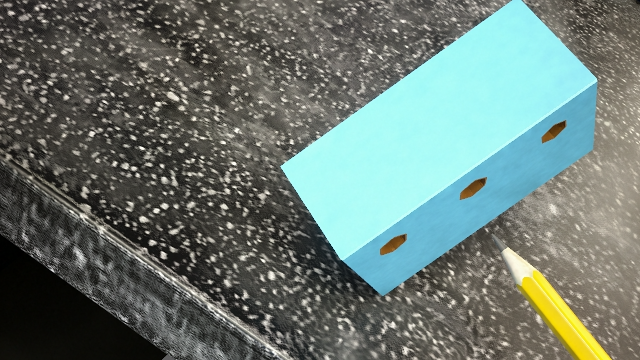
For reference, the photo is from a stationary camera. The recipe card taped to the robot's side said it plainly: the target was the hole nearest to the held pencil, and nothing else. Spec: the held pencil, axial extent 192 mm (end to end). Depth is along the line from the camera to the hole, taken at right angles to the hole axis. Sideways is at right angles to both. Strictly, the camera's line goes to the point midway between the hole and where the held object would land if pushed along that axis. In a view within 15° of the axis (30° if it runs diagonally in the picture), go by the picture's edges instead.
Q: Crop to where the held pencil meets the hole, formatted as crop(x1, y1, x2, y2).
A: crop(340, 130, 570, 360)
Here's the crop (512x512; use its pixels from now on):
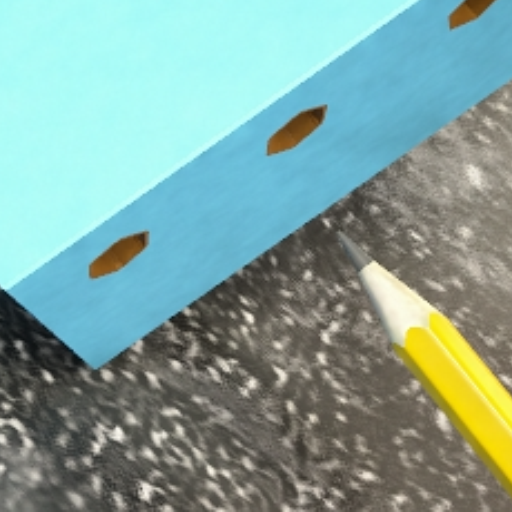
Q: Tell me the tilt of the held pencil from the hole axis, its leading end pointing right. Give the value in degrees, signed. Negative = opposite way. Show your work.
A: Leading end at [337, 231]
30 mm back along its center line: [500, 433]
If it were straight, that would be at [495, 435]
The difference has a component of 4.9 px right
At about 8.78 px/mm, that's 4.9 / 8.78 = 0.6 mm
Its rear end leans asin(0.6 / 30) = 1° that way, so its leading end points left
So: -1
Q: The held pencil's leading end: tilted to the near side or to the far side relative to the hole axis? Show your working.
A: If it were straight, the held pencil would be seen about 74° from end-on
It's seen about 81° from end-on
Its rear end leans 81 - 74 = 7° to the far side, so its leading end points to the near side
So: near side
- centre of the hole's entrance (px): [296, 130]
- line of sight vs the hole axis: 71°
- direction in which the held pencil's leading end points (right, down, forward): [-0.55, -0.76, 0.34]
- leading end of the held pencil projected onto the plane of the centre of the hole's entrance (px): [273, 149]
